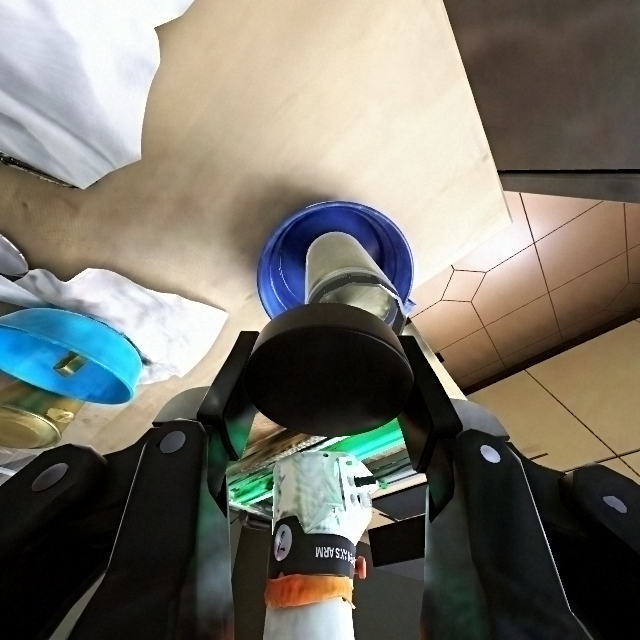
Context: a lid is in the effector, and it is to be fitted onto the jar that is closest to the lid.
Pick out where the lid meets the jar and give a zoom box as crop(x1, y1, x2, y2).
crop(170, 160, 480, 470)
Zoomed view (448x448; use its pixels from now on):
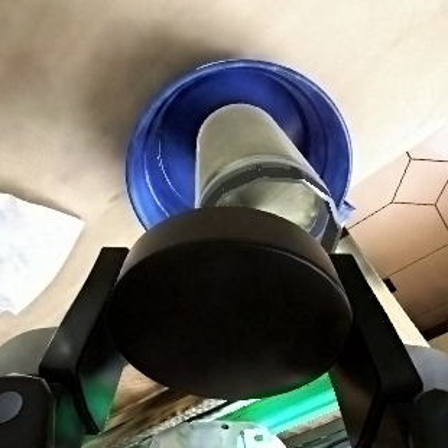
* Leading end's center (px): (227, 294)
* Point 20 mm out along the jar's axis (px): (281, 285)
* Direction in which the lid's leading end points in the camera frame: [0.02, -0.55, 0.84]
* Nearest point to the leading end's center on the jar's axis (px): (286, 302)
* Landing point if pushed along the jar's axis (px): (223, 235)
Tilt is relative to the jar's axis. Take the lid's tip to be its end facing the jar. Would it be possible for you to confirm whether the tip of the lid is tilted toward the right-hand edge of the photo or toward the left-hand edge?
It is tilted toward the right-hand edge.
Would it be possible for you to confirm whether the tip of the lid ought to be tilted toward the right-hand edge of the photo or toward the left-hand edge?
It ought to be tilted toward the left-hand edge.
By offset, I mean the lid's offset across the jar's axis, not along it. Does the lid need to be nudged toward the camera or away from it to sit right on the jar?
Away from it
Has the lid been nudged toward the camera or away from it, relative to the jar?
Toward it
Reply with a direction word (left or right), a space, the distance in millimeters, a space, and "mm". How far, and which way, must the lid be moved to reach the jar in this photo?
right 14.1 mm
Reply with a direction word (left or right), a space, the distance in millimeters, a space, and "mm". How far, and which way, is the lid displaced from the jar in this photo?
left 14.1 mm
